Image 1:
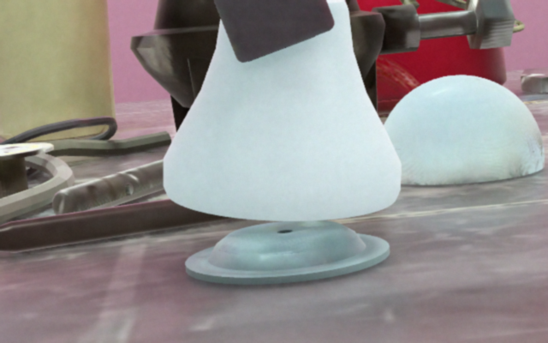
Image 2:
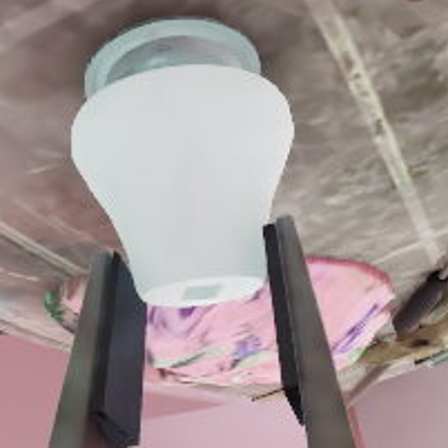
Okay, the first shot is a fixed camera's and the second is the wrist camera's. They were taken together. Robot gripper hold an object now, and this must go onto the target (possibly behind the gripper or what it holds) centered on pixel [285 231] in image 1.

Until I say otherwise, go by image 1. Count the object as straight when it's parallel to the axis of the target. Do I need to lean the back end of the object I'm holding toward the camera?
No.
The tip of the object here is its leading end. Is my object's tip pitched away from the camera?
Yes.
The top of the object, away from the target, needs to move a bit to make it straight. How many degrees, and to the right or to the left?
6° to the left
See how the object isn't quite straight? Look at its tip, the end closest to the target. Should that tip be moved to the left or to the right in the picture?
Right
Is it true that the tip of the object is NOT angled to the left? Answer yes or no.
no
